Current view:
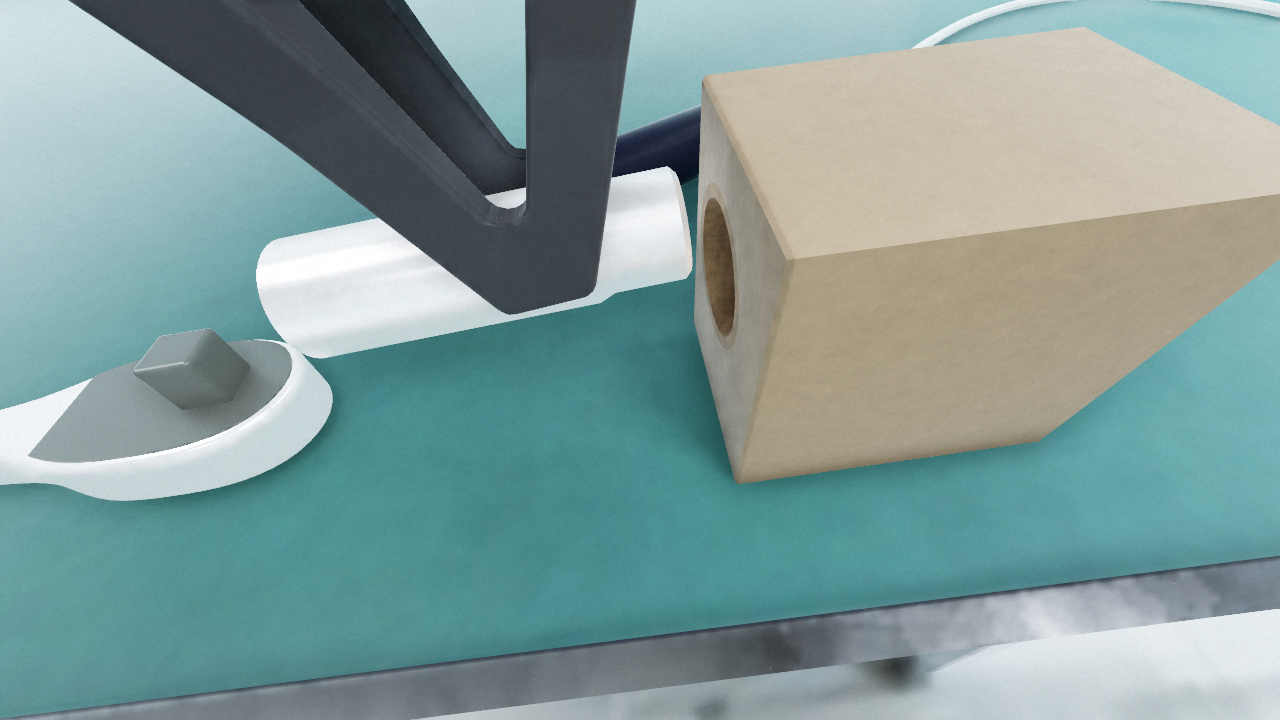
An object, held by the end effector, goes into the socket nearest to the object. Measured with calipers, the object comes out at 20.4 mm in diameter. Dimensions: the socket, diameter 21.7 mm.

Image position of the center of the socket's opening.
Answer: (717, 269)

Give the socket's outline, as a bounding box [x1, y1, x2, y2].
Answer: [703, 197, 734, 337]

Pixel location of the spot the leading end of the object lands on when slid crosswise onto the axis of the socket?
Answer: (691, 272)

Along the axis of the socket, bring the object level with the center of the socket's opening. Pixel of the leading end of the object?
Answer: (706, 219)

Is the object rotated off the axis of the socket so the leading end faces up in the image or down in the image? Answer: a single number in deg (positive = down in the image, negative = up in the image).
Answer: -4

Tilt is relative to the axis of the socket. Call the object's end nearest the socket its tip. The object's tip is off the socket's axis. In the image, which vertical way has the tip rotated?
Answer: Up

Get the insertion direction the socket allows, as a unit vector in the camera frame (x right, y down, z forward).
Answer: [0.99, -0.14, 0.02]

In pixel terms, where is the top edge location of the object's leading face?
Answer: (672, 166)

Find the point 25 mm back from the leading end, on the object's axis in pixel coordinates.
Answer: (534, 253)

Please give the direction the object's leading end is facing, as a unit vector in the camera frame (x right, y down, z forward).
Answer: [0.98, -0.19, -0.03]

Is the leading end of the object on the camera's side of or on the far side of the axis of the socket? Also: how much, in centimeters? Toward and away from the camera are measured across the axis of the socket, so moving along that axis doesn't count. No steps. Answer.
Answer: 0.48 cm to the far side

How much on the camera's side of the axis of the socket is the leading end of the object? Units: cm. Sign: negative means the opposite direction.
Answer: -0.48

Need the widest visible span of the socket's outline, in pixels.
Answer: 141

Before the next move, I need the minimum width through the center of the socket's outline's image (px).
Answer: 28

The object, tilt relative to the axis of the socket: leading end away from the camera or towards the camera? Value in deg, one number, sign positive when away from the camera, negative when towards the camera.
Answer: -2

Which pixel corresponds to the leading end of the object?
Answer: (682, 223)

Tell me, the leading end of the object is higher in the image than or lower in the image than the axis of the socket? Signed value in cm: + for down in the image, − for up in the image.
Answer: -0.79

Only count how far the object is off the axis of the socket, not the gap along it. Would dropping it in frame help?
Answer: Yes
